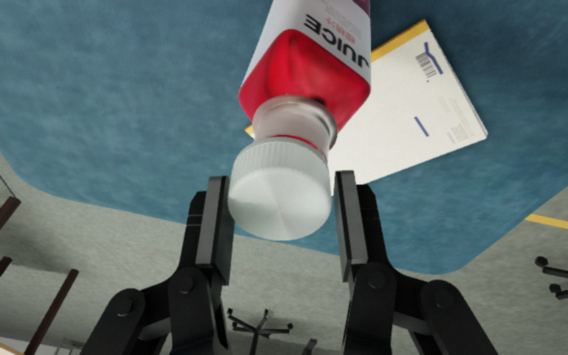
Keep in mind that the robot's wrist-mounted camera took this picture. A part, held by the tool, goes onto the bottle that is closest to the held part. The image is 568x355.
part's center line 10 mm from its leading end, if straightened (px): (277, 195)
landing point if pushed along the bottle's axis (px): (284, 160)
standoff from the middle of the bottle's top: 8.9 mm
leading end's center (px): (281, 176)
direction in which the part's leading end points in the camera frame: [0.02, -0.66, 0.75]
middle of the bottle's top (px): (288, 162)
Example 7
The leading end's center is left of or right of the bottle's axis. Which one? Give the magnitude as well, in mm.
2.1 mm left
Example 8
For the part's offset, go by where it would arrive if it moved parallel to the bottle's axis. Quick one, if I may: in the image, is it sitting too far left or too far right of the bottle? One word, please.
left
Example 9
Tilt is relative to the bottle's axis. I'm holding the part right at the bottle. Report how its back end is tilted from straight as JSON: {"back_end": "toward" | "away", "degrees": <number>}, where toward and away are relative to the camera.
{"back_end": "toward", "degrees": 10}
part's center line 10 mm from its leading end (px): (280, 192)
